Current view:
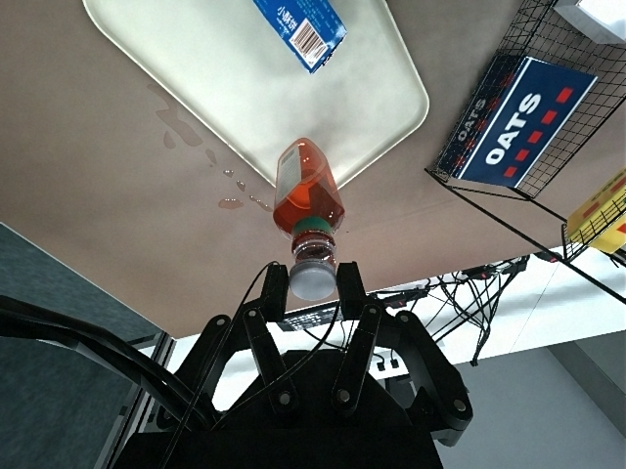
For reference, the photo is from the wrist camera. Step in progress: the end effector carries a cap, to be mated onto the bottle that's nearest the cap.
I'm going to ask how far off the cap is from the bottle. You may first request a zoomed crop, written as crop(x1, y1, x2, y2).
crop(260, 220, 360, 320)
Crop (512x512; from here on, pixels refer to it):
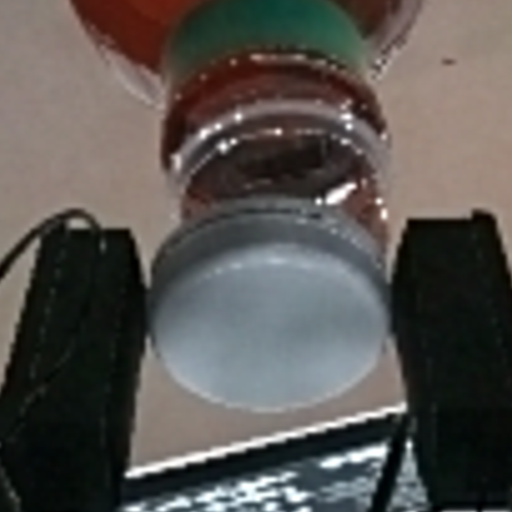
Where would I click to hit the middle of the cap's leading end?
(268, 284)
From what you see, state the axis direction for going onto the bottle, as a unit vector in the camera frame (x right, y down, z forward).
[-0.08, -0.63, 0.77]
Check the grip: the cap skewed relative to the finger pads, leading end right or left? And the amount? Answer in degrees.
0.2° right
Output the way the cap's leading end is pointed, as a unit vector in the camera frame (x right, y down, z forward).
[-0.01, -0.58, 0.81]
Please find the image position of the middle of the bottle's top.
(286, 247)
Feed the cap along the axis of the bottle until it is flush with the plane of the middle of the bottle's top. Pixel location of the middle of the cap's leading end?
(266, 257)
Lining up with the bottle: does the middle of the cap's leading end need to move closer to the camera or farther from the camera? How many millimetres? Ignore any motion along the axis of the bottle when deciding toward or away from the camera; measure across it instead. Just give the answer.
1.9 mm closer
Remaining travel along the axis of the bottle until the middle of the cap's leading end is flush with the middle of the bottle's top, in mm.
6.0 mm
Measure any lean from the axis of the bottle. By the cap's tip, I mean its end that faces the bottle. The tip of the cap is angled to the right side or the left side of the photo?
It is angled to the right side.
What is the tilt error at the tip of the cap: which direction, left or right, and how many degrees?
Right, 3.6°
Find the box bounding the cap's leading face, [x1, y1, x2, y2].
[148, 195, 388, 364]
